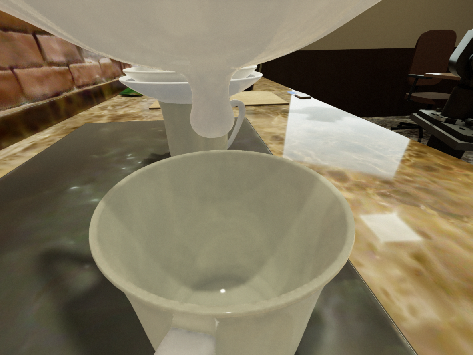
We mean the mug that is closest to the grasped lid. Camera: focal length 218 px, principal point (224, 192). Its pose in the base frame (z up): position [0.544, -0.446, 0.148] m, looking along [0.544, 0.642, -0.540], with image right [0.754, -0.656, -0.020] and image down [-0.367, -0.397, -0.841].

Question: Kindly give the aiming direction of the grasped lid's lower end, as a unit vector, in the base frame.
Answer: [0.02, -0.01, -1.00]

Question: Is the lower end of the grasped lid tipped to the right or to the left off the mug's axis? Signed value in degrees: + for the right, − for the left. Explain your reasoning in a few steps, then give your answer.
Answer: Lower end at (213, 135)
30 mm back along its center line: (205, 27)
If it were straight, that would be at (208, 27)
The difference has a component of 2.3 px to the left
At about 3.69 px/mm, that's 2.3 / 3.69 = 0.6 mm
Its upper end leans asin(0.6 / 30) = 1° that way, so its lower end points to the right
=> 1

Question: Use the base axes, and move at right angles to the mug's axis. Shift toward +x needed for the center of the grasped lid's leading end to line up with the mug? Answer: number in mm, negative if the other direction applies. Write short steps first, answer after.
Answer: Move to the right ≈ 2.1 mm, along [0.78, -0.62, 0.00]
Move further from the camera ≈ -7.0 mm, along [0.62, 0.78, 0.00]
x: 2.1 × 0.78 + -7.0 × 0.62 = -2.7 mm
=> -2.7

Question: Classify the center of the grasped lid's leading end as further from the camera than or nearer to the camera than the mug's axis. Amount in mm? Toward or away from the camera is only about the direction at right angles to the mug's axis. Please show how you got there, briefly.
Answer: Lower end at (213, 135), mug at (221, 194)
Gap along the axis ≈ 19.8 mm
Pushed straight in, it lands at (215, 184)
Its miss has a component of 9.6 px further from the camera
Scale that way ≈ 1.38 px/mm
Offset = 9.6 / 1.38 = 7.0 mm
=> Further, 7.0 mm

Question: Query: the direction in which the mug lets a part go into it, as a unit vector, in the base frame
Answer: [0.00, 0.00, -1.00]
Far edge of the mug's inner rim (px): (219, 151)
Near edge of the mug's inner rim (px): (228, 305)
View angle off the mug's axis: 57°
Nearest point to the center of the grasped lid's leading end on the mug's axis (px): (220, 142)
